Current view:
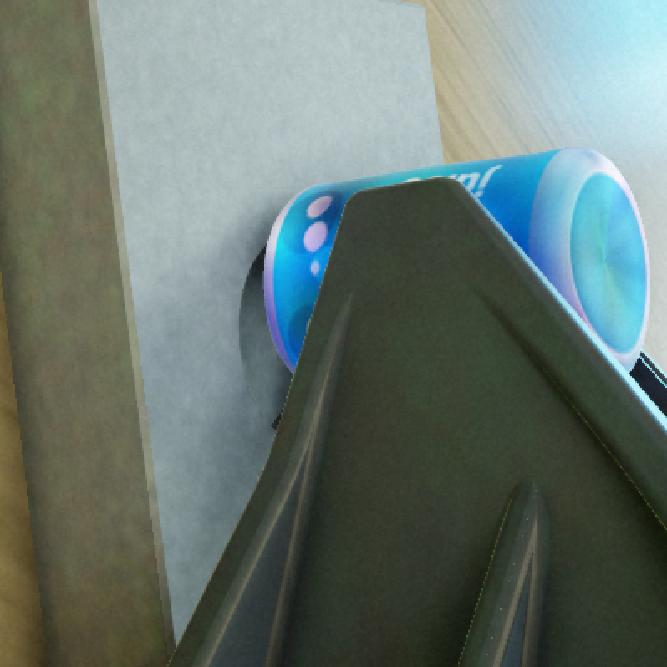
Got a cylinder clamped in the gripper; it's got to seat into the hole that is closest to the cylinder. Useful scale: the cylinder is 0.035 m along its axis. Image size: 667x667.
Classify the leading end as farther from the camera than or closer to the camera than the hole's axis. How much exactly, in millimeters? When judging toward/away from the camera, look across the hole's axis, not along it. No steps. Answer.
2 mm closer
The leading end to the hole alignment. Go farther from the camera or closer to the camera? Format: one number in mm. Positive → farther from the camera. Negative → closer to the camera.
2
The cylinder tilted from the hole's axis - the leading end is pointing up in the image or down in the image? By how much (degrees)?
1.2° up
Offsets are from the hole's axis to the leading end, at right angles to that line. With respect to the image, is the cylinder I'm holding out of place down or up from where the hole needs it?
up
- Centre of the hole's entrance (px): (307, 335)
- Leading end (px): (313, 289)
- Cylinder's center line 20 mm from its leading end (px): (472, 276)
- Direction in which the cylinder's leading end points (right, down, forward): [-0.80, 0.10, 0.59]
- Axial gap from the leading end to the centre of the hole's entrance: 3 mm
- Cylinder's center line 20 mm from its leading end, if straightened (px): (472, 272)
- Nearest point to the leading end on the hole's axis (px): (331, 333)
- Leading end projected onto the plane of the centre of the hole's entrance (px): (290, 292)
